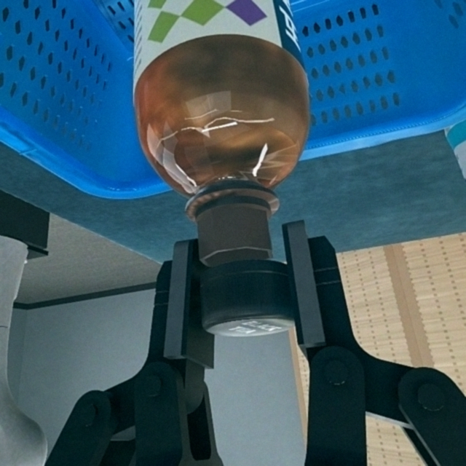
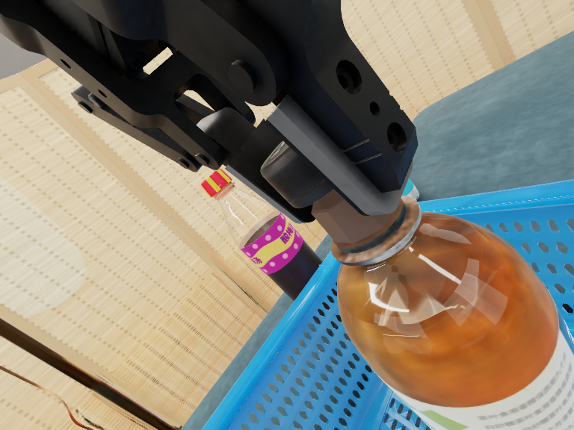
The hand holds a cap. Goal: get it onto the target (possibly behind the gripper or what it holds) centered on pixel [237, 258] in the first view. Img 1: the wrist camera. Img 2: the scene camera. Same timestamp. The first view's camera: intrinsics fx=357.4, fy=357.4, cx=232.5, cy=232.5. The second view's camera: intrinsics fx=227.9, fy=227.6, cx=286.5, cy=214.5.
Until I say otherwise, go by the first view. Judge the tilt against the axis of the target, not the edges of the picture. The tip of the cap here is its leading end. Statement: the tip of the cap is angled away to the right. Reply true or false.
true

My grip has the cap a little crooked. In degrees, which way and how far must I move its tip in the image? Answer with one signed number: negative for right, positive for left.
2°

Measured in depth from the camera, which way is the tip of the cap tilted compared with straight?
Away from the camera

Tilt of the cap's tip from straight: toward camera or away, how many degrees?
Away, 6°

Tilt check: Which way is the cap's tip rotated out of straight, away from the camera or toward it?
The tip is rotated 6° away from the camera.

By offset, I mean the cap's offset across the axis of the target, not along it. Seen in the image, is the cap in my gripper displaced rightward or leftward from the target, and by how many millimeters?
Rightward, 2.5 mm
